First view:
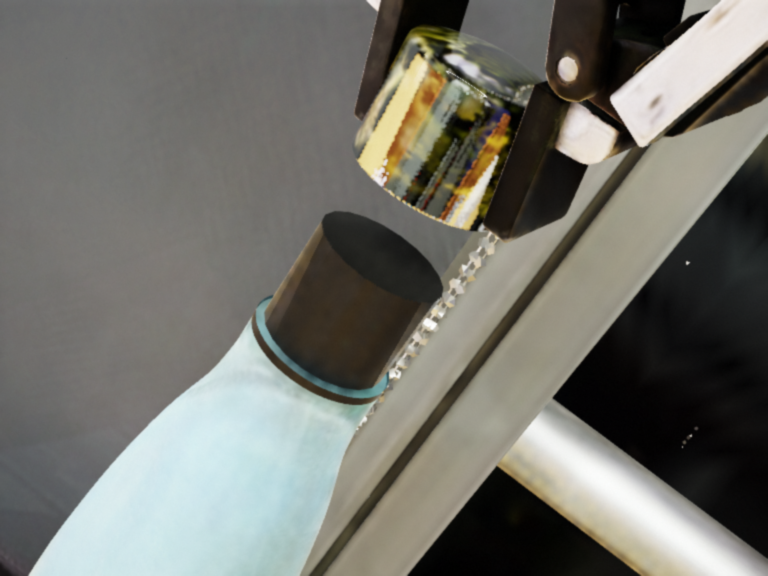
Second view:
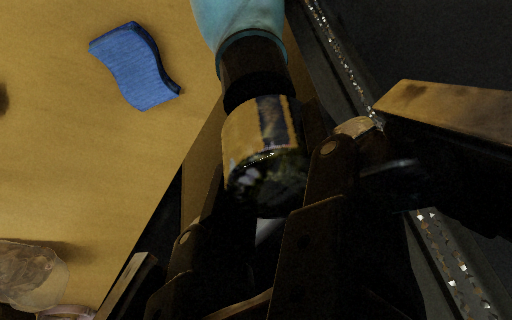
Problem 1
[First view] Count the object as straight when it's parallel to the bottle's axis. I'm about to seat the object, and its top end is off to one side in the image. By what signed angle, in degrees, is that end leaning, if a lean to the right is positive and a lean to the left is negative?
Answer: -3°
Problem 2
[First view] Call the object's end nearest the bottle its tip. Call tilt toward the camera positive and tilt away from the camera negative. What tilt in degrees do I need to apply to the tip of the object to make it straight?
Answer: +3°
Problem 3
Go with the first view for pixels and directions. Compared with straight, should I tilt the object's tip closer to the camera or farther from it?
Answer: Closer to the camera.
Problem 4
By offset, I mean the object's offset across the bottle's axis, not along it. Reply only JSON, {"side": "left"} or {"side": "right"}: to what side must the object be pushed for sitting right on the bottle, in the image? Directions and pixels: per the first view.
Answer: {"side": "right"}
